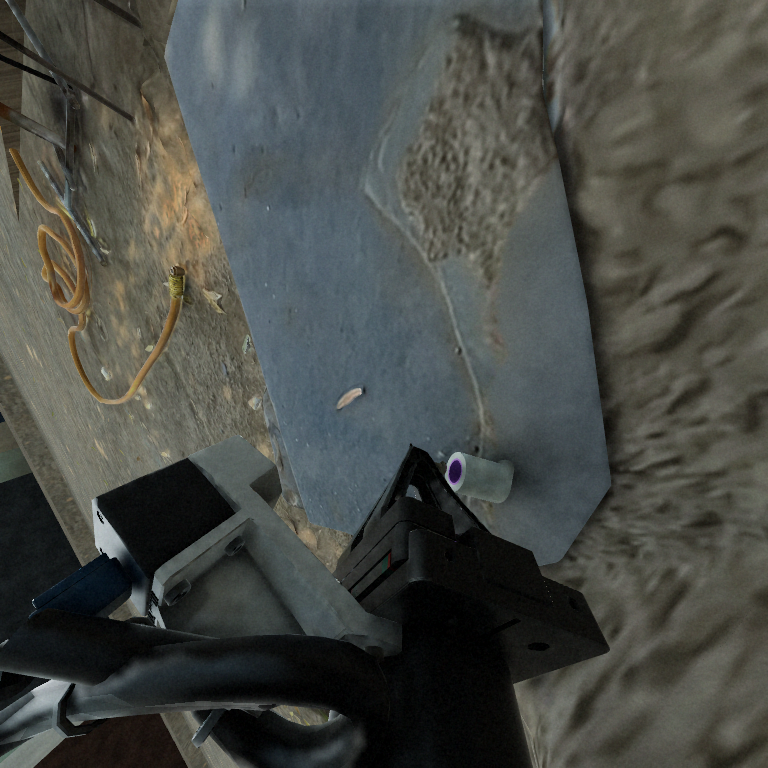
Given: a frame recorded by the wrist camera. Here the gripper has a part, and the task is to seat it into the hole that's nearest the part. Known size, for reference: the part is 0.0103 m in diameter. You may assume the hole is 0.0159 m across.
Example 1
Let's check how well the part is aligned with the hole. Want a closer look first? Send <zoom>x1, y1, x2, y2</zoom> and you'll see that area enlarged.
<zoom>410, 410, 510, 510</zoom>
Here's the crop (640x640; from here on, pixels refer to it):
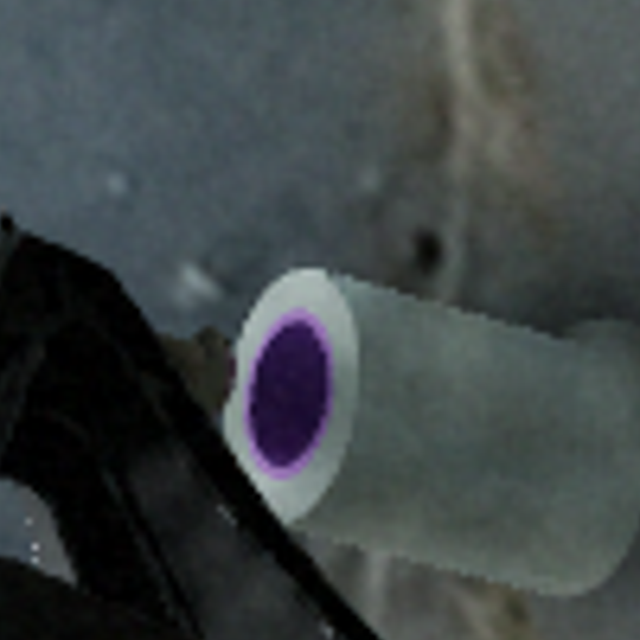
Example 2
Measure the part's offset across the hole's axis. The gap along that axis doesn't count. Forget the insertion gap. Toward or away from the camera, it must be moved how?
Away from the camera
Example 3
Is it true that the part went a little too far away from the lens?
No
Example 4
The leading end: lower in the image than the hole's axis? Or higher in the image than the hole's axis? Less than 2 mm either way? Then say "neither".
neither
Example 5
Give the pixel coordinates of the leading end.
(219, 378)
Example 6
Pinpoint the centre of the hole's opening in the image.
(287, 392)
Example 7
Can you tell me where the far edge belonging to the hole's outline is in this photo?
(252, 383)
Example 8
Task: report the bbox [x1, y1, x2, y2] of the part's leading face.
[196, 330, 243, 427]
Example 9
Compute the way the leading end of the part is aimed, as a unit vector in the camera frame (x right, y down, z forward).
[0.94, 0.29, 0.20]
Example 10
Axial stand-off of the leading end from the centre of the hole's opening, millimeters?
10.2 mm
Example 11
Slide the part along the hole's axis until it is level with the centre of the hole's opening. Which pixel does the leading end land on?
(302, 400)
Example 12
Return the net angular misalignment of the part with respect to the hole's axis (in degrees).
1 deg
